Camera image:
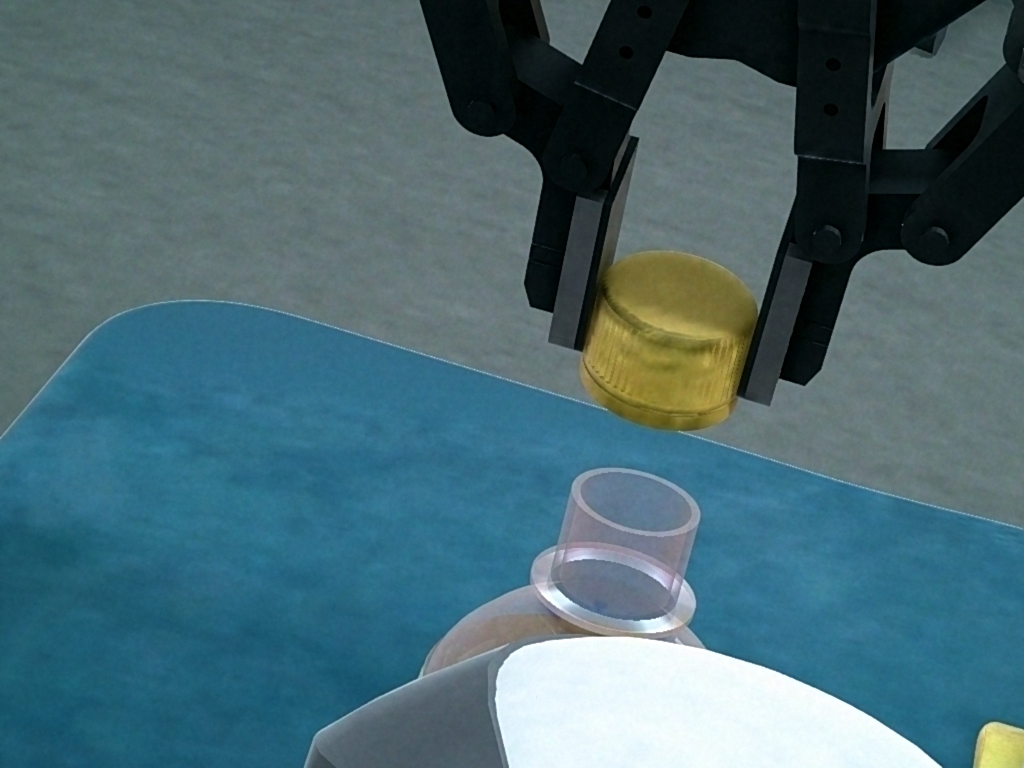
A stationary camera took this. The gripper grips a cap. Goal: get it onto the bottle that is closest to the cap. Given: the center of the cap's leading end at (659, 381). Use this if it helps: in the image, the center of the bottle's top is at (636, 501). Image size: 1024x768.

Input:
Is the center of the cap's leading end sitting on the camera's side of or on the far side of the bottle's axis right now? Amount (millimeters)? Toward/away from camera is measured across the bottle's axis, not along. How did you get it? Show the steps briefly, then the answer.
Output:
Leading end at (659, 381), bottle at (636, 501)
Gap along the axis ≈ 24.8 mm
Pushed straight on, it lands at (628, 493)
Its miss has a component of 5.0 px away from the camera
Scale that way ≈ 2.46 px/mm
Offset = 5.0 / 2.46 = 2.0 mm
Final answer: 2.0 mm to the far side

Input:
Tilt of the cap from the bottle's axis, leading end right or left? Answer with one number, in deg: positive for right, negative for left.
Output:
1

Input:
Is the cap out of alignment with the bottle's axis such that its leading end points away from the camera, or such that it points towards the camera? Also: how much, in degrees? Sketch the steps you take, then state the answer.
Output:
If it were straight, the cap would be seen about 64° from end-on
It's seen about 55° from end-on
Its tail end leans 64 - 55 = 9° towards the camera, so its leading end points away from the camera
Final answer: 9 degrees away
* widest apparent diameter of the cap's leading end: 162 px
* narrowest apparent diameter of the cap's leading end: 93 px
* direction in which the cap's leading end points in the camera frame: [-0.17, 0.79, 0.58]
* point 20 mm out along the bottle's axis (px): (661, 410)
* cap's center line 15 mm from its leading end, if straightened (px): (678, 310)
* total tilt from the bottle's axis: 9 degrees
